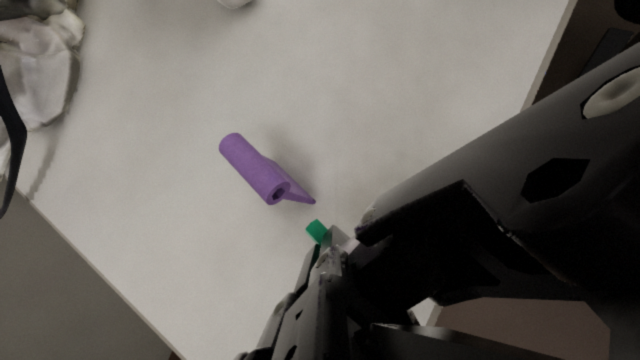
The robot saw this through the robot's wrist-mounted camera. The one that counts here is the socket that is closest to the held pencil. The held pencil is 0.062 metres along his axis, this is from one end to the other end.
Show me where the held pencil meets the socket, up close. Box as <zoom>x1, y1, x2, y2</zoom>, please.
<zoom>230, 130, 330, 230</zoom>
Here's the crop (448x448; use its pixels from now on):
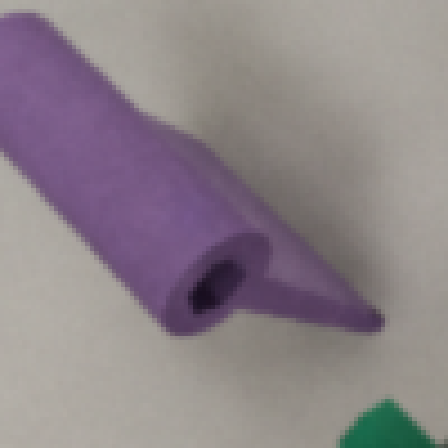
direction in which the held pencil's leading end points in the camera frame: [-0.69, -0.65, 0.31]
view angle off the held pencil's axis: 77°
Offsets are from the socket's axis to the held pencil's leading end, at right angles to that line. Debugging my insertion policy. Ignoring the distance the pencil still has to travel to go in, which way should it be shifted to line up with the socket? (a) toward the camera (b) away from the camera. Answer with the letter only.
b
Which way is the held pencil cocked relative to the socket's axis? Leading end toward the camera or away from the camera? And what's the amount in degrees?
toward, 6°
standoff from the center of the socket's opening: 27 mm
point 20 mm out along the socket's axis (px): (331, 401)
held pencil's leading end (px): (361, 426)
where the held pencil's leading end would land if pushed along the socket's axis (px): (198, 257)
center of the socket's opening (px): (218, 285)
